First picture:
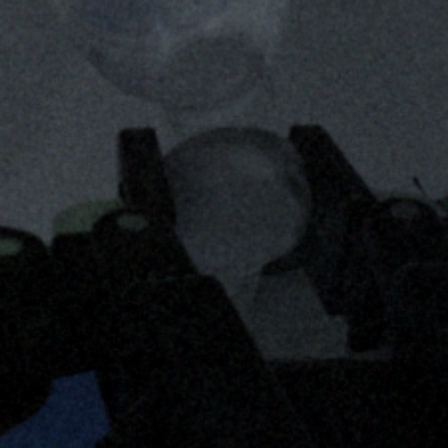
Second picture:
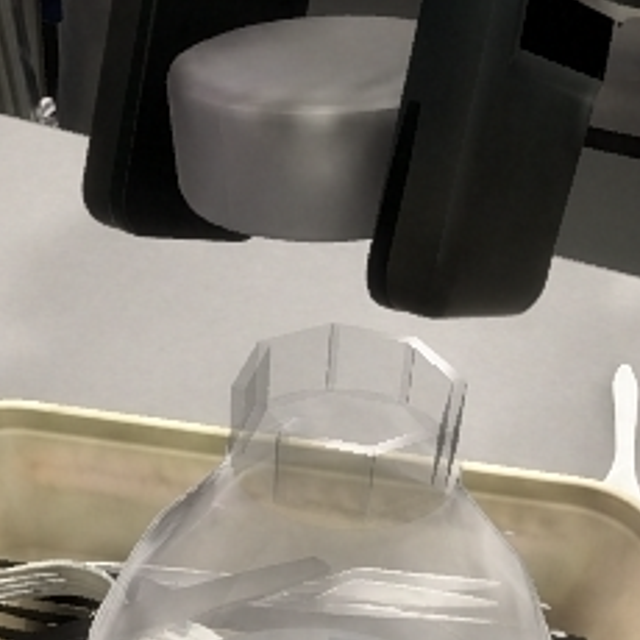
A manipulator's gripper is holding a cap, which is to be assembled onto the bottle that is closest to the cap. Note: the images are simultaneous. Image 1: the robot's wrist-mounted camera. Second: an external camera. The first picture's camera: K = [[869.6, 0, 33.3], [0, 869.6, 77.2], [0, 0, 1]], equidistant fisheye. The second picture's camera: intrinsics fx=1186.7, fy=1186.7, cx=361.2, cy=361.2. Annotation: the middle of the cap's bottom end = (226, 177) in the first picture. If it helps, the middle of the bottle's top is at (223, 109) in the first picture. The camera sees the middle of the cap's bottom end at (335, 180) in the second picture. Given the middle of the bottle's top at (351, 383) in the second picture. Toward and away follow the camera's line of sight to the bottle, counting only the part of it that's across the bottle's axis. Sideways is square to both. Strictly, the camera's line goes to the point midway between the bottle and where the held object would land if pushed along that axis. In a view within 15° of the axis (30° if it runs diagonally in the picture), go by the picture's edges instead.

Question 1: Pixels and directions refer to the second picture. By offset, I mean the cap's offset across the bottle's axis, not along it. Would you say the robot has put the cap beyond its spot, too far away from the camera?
Yes

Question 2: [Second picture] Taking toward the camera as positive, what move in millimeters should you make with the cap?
4 mm

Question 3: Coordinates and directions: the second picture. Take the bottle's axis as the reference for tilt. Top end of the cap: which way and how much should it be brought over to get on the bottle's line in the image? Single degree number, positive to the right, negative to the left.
6°

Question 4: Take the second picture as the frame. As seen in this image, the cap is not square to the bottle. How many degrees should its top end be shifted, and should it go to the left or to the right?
6 degrees, to the right
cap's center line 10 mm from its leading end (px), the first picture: (234, 219)
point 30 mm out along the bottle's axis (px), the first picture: (263, 217)
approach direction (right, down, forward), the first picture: [-0.09, -0.64, 0.76]
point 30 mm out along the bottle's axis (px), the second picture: (377, 100)
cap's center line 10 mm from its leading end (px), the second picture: (331, 77)
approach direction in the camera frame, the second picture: [-0.08, 0.84, 0.53]
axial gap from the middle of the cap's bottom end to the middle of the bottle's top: 20 mm
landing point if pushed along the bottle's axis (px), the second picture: (322, 361)
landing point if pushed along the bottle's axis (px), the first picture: (201, 106)

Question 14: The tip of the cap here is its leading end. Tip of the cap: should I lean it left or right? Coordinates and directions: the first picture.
Left.
